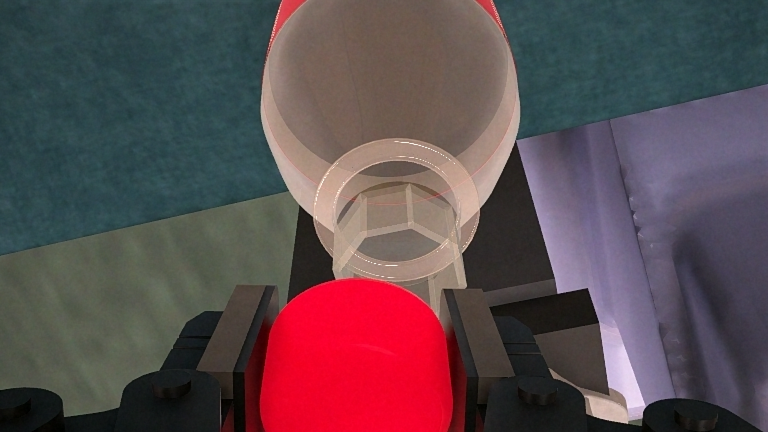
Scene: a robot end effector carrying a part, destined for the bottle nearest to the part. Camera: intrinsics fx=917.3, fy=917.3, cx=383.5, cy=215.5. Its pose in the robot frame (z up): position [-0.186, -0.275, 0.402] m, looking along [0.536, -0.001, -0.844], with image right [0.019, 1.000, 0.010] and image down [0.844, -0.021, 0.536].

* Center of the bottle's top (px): [400, 277]
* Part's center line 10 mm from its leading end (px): [356, 386]
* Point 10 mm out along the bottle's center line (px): [401, 313]
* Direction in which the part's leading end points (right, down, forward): [-0.01, -0.55, 0.84]
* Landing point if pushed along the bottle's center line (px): [358, 291]
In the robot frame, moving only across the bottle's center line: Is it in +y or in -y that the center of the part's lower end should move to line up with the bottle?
+y
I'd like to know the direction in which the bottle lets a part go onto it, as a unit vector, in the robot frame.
[0.00, 0.00, -1.00]
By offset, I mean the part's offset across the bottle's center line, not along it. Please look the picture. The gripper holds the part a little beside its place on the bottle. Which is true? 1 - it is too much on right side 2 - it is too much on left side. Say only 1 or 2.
2
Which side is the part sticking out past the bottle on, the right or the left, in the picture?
left
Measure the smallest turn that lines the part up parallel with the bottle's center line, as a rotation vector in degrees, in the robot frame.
[0, -1, 0]
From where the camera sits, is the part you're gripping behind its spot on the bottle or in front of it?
Behind
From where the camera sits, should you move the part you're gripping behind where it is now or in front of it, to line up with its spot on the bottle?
In front
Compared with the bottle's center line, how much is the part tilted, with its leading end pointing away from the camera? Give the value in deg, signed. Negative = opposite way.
-1
